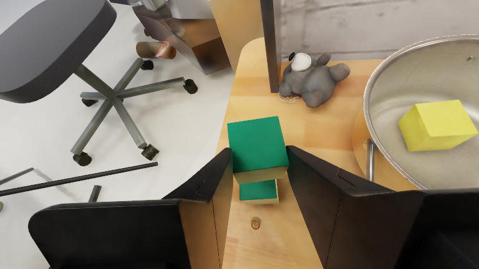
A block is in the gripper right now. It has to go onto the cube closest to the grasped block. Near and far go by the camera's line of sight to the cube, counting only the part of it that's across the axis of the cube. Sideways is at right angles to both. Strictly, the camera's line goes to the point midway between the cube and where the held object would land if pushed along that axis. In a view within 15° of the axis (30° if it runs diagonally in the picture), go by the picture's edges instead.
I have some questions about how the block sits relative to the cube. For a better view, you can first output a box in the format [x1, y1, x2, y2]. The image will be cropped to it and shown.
[210, 100, 330, 220]
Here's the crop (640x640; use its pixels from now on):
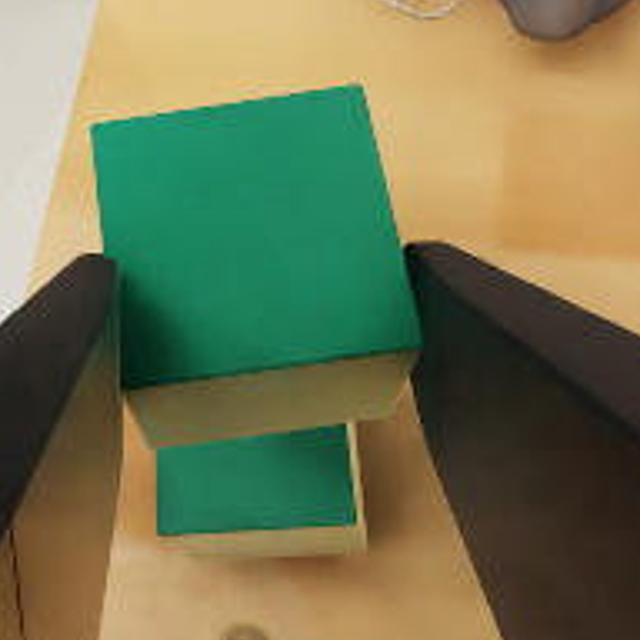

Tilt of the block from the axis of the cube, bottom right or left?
left

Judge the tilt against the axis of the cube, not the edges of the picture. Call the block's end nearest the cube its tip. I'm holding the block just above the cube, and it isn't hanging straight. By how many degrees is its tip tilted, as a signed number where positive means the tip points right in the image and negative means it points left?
-6°

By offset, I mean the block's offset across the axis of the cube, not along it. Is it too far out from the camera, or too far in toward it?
Too far out from the camera, 2.7 mm.

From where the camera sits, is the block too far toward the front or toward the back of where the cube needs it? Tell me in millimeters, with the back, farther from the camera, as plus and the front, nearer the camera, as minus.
+2.7 mm

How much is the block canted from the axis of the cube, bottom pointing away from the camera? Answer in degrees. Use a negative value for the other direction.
5

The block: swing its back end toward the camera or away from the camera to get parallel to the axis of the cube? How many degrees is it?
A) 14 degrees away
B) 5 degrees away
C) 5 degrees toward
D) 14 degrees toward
B

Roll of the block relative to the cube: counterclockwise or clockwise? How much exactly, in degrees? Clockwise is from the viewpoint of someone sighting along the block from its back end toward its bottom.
6 degrees counterclockwise

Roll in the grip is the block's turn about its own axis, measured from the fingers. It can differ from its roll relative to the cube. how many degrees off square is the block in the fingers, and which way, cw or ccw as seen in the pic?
5° ccw
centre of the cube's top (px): (248, 428)
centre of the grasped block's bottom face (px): (250, 318)
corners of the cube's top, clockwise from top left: (151, 343), (338, 326), (357, 525), (154, 536)
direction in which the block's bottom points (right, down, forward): [0.09, 0.43, 0.90]
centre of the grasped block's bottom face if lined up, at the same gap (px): (208, 363)
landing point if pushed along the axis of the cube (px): (282, 390)
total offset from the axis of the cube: 7.8 mm
